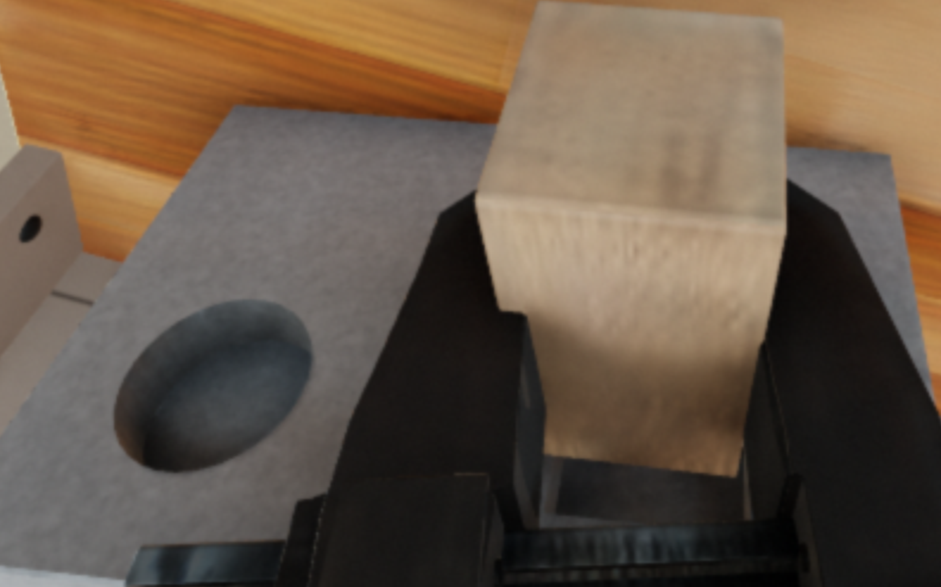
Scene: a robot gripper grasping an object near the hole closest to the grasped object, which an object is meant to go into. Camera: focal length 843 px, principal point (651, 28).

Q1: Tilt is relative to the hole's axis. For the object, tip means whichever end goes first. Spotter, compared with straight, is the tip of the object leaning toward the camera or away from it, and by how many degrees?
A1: Away from the camera, 5°
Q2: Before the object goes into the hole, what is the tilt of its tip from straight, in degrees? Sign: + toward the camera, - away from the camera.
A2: -5°
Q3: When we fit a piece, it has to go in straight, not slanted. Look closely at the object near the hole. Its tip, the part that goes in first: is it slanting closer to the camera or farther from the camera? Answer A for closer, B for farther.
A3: B
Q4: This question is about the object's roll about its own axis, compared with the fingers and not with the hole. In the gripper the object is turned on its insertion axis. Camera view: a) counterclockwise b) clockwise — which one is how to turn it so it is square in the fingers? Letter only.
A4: a
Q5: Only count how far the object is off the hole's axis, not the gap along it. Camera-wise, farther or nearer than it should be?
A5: Farther
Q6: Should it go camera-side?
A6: Yes.
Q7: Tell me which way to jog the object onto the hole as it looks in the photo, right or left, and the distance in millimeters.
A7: Right, 1.8 millimeters
